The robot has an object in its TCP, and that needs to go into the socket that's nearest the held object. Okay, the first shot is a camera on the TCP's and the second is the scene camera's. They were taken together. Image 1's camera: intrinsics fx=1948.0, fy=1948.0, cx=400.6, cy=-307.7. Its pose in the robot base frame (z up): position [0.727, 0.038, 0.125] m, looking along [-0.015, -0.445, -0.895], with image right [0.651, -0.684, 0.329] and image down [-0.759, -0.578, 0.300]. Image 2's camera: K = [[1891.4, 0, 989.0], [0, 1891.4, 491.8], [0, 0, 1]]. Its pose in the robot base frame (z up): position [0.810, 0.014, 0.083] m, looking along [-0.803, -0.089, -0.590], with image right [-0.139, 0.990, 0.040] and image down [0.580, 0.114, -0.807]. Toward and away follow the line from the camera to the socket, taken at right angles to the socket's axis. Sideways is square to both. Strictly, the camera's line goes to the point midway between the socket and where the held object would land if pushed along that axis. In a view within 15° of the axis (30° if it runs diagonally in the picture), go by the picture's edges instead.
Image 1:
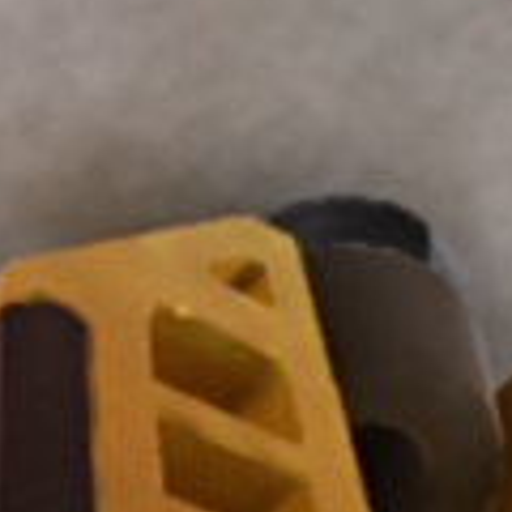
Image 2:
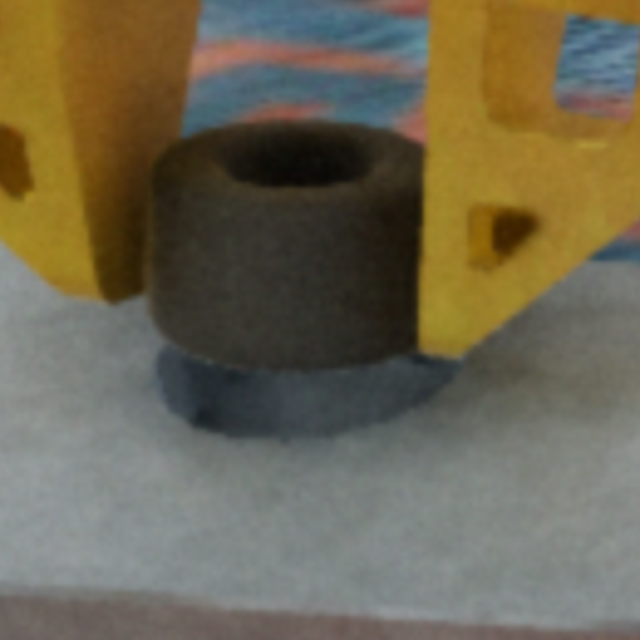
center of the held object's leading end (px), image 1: [326, 365]
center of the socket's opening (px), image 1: [316, 336]
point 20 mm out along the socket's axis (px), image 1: [394, 496]
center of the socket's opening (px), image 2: [314, 354]
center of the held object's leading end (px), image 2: [310, 315]
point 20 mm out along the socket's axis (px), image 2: [271, 143]
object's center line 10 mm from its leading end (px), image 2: [301, 204]
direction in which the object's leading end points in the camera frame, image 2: [-0.10, 0.87, 0.48]
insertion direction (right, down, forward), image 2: [-0.04, 0.81, 0.59]
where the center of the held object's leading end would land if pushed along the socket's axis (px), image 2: [317, 353]
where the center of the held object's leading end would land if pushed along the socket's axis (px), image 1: [312, 337]

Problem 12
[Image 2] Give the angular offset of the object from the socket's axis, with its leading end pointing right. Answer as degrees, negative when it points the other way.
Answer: -6

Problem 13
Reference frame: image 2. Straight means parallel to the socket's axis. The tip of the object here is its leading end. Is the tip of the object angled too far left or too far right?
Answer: Too far left

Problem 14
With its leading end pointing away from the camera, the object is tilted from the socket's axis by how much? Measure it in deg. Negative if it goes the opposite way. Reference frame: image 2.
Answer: -6

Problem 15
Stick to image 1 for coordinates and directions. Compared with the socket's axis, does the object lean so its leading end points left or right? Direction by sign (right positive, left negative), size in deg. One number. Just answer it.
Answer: 8
